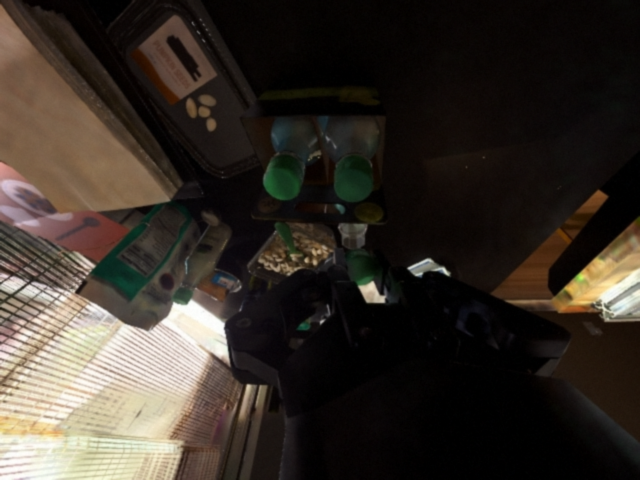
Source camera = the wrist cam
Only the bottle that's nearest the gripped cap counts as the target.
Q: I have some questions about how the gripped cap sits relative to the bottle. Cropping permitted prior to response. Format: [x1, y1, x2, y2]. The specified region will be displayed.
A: [290, 230, 390, 330]
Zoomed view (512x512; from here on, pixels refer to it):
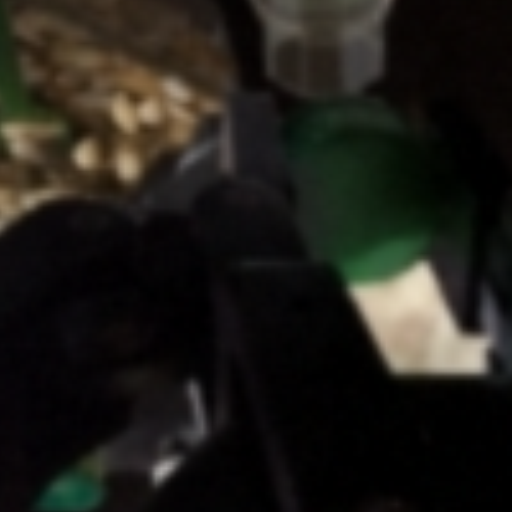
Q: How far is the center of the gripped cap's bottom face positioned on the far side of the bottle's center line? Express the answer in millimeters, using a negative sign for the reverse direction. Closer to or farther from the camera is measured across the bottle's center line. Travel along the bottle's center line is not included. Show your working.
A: Leading end at (339, 164), bottle at (323, 61)
Gap along the axis ≈ 16.5 mm
Pushed straight on, it lands at (337, 86)
Its miss has a component of 25.2 px farther from the camera
Scale that way ≈ 3.76 px/mm
Offset = 25.2 / 3.76 = 6.7 mm
Answer: 6.7
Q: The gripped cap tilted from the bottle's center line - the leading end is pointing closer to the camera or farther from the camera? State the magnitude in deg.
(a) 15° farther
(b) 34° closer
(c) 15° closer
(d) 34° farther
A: d
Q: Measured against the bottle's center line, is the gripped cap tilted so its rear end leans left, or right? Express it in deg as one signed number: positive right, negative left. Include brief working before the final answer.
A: Leading end at (339, 164)
10 mm back along its center line: (350, 187)
If it were straight, that would be at (341, 217)
The difference has a component of 9.4 px right
At about 6.58 px/mm, that's 9.4 / 6.58 = 1.4 mm
Its rear end leans asin(1.4 / 10) = 8° that way, so its leading end points left
Answer: 8
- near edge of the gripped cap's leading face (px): (330, 92)
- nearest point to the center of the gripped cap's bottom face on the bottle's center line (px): (325, 140)
